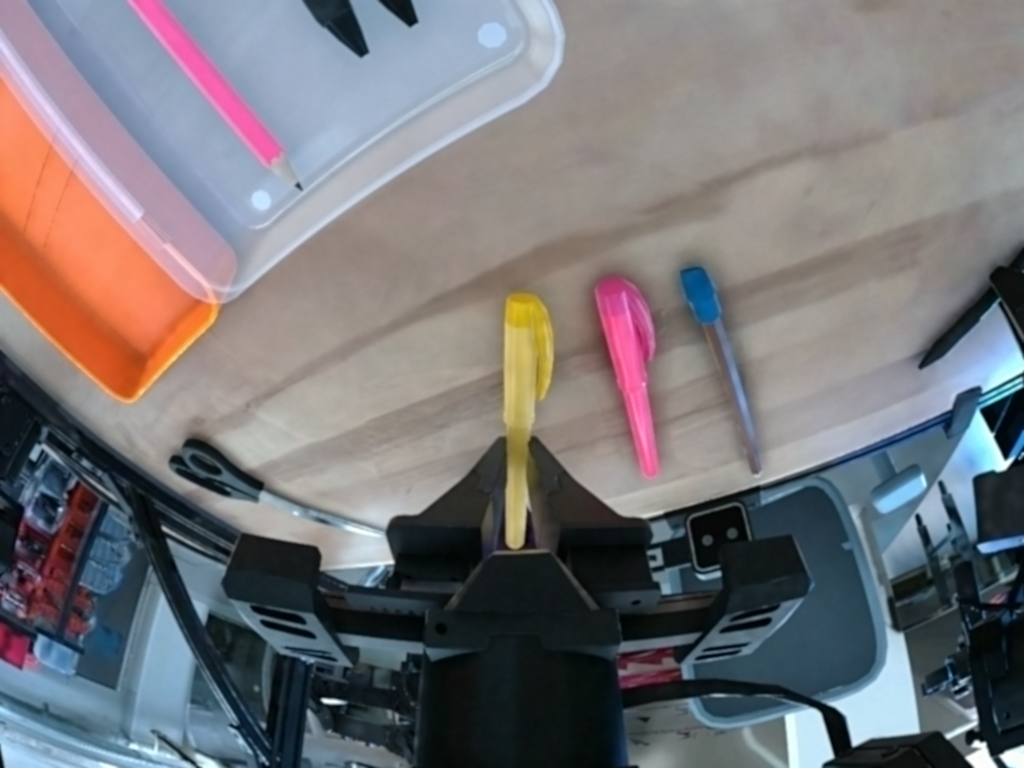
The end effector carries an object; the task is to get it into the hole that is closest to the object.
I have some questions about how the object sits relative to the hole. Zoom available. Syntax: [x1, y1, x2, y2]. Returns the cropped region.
[450, 480, 550, 580]
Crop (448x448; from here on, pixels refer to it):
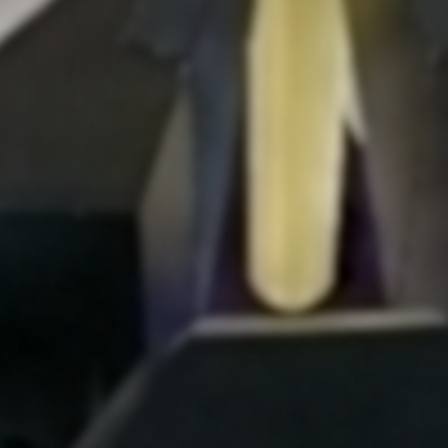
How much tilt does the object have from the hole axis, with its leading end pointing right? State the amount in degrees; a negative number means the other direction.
3
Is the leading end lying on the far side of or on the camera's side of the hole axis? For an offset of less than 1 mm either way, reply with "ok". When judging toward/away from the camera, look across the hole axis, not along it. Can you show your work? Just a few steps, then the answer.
Leading end at [291, 282], hole at [314, 241]
Gap along the axis ≈ 1.4 mm
Pushed straight in, it lands at [290, 286]
Its miss has a component of 47.2 px towards the camera
Scale that way ≈ 7.62 px/mm
Offset = 47.2 / 7.62 = 6.2 mm
=> Camera's side
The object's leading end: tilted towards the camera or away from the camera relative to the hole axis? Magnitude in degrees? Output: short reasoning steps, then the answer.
If it were straight, the object would be seen about 22° from end-on
It's seen about 37° from end-on
Its rear end leans 37 - 22 = 15° away from the camera, so its leading end points towards the camera
=> 15° towards
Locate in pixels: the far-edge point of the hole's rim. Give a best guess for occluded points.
[320, 190]
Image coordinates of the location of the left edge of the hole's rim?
[256, 235]
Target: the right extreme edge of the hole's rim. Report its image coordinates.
[371, 247]
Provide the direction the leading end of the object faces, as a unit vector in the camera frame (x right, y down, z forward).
[-0.02, 0.84, 0.54]
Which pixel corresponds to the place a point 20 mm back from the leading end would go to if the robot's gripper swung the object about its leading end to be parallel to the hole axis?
[298, 215]
